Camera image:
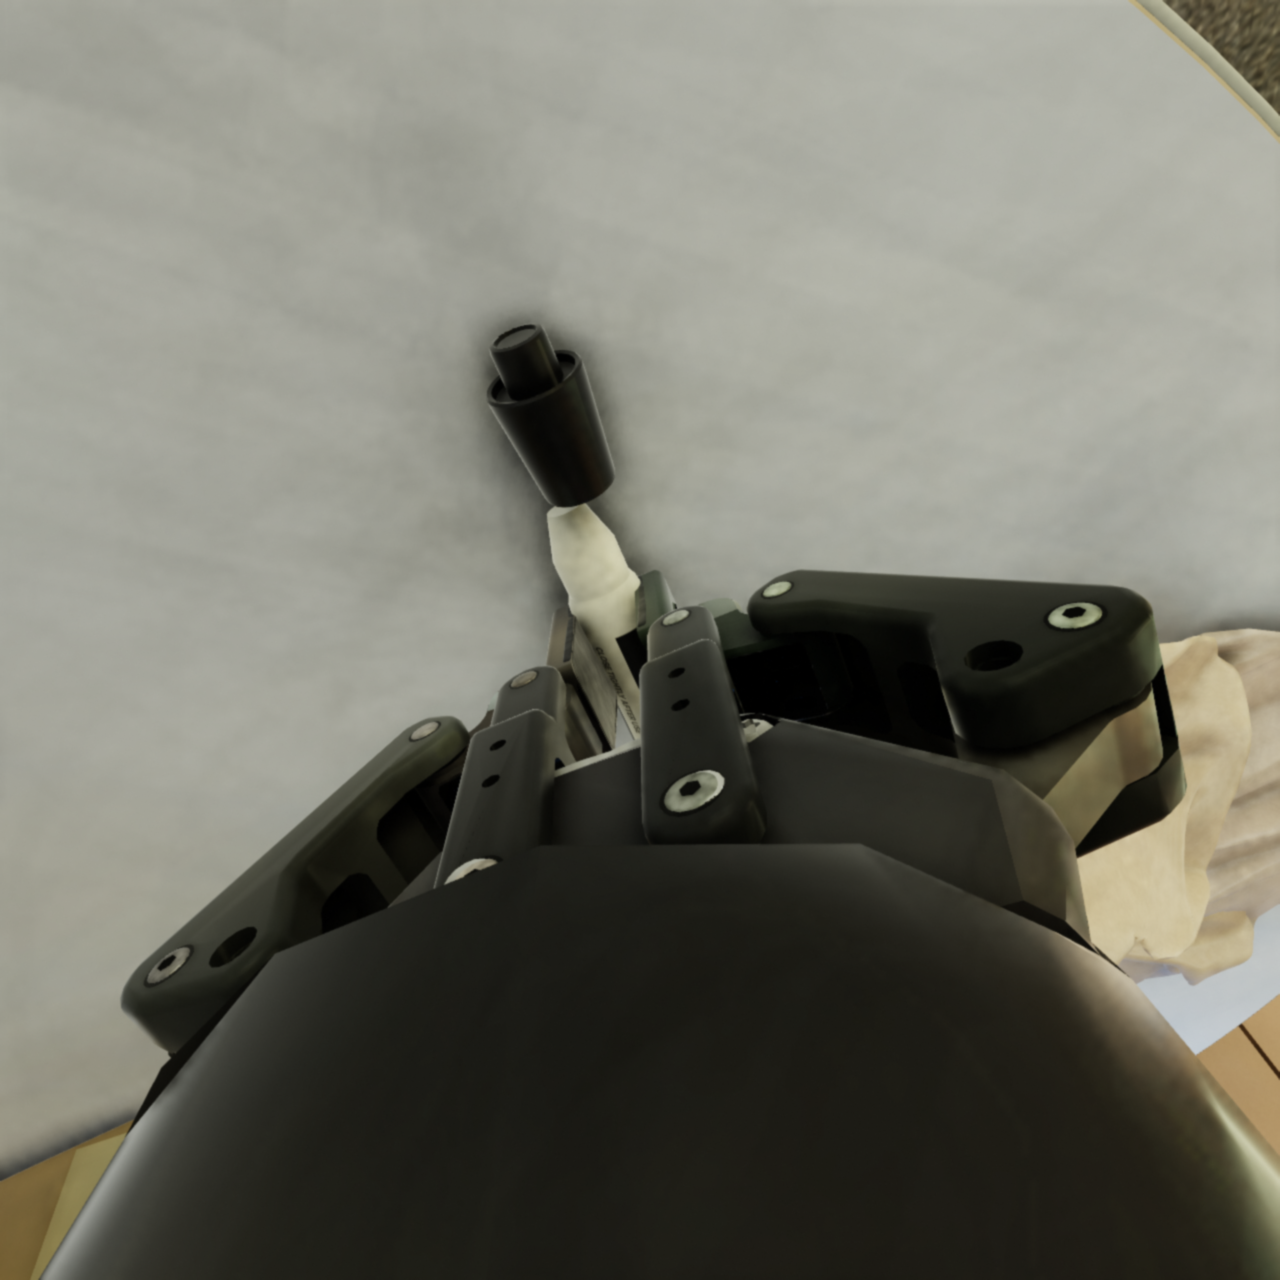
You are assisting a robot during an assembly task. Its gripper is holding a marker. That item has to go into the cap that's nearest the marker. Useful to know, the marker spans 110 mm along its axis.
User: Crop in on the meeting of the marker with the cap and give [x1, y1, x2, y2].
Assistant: [420, 430, 710, 720]
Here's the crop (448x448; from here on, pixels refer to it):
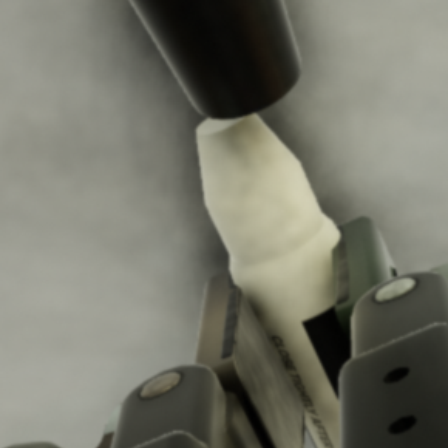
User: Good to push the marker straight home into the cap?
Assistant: Not yet. Tilt the marker's back end 13 degrees to the far side, pivoting on its leading end. Move the marker 4.9 mm right and 4.7 mm to the near side. Then slide it straight in.
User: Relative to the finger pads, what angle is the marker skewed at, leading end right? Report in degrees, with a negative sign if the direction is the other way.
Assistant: +1
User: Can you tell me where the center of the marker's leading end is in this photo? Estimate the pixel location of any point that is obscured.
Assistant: [223, 119]
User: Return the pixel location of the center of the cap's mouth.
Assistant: [246, 81]
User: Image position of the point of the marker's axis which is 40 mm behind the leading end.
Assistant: [331, 352]
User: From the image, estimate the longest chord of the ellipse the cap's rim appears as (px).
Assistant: 111 px
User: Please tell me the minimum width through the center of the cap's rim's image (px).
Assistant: 56 px
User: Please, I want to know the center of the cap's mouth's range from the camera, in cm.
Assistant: 14.6 cm
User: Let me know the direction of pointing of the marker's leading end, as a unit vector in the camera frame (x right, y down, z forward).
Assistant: [-0.36, -0.80, -0.48]
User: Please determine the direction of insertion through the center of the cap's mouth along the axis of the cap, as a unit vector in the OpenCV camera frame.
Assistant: [-0.31, -0.67, -0.67]
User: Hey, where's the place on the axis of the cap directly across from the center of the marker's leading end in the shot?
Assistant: [264, 121]
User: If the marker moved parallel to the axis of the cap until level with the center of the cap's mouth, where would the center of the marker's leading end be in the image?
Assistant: [204, 81]
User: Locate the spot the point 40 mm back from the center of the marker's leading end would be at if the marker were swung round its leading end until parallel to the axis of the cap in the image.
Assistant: [317, 320]
